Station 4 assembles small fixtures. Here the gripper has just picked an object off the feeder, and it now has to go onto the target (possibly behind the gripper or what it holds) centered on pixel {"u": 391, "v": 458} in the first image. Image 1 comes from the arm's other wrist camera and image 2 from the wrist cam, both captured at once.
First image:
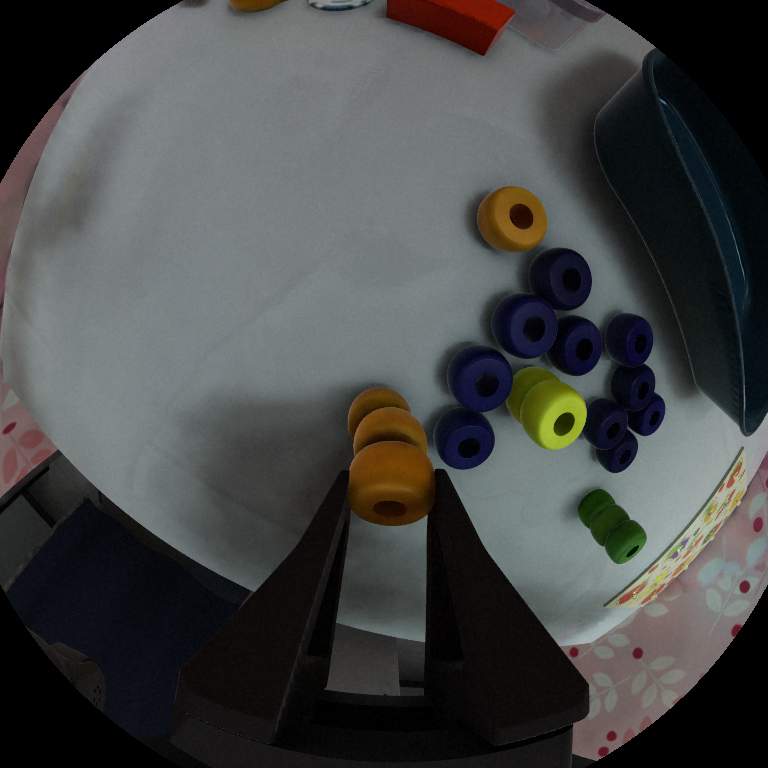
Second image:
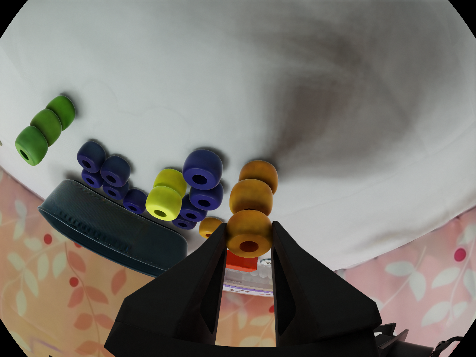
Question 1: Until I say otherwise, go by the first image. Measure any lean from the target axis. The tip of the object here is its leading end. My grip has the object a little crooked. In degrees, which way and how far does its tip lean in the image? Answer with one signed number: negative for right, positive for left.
-5.9°
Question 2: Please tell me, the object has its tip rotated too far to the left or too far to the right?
Too far to the right.
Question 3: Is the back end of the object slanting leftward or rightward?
It slants leftward.
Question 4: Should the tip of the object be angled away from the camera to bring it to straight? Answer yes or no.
yes
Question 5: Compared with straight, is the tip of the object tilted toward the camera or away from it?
The tip is tilted 16.2° toward the camera.
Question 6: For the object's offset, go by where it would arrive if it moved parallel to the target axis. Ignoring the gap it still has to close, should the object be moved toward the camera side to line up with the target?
No
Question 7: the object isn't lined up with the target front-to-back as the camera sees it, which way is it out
forward, toward the camera
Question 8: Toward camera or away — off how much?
2.2 mm toward the camera.
